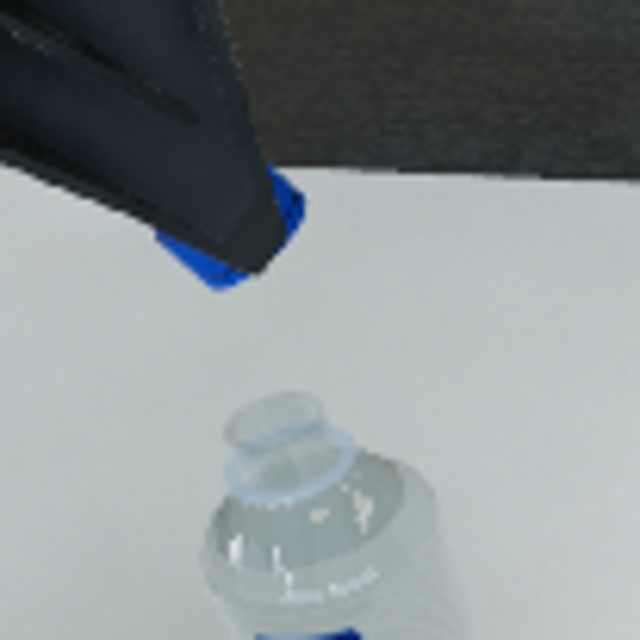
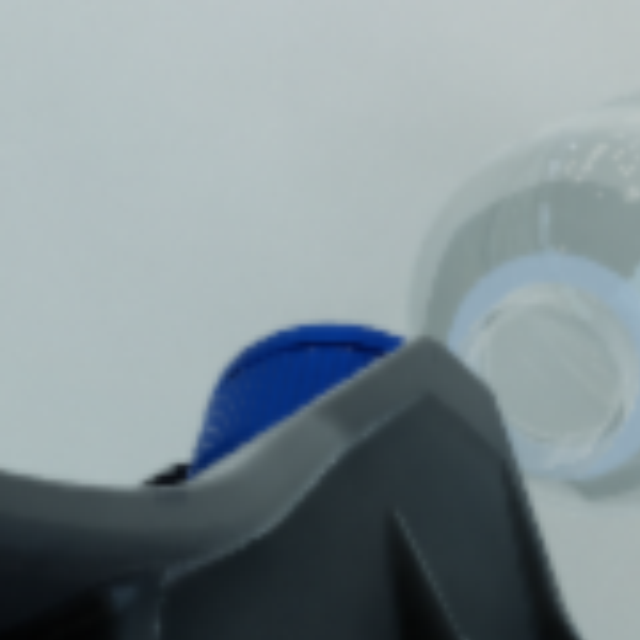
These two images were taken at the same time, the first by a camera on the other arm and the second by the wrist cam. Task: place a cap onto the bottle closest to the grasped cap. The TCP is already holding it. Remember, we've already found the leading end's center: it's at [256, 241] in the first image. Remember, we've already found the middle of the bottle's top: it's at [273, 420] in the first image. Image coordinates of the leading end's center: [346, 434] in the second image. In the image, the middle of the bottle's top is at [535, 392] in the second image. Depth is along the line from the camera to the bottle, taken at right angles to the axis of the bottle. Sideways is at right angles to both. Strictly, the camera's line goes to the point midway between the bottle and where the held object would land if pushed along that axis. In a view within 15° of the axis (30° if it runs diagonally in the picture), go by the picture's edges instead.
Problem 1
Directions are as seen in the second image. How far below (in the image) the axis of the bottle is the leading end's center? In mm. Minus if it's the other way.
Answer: -7
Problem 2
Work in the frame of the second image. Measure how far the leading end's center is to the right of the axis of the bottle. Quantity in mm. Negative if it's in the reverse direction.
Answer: -11
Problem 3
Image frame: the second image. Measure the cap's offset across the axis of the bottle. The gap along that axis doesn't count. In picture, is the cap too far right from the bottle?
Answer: No
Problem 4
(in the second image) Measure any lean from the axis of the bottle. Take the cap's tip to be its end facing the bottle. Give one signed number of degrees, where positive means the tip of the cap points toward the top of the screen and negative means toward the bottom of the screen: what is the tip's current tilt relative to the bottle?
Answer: 24
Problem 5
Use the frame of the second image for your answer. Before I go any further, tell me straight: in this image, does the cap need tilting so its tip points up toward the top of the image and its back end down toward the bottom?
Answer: No
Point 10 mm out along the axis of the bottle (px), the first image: [259, 386]
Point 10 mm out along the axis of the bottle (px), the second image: [518, 415]
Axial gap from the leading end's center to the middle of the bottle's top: 42 mm
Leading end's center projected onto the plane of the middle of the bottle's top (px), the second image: [456, 334]
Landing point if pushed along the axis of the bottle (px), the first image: [316, 393]
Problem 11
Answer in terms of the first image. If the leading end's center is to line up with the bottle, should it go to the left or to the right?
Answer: Left
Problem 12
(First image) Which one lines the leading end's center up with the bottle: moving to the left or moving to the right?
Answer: Left
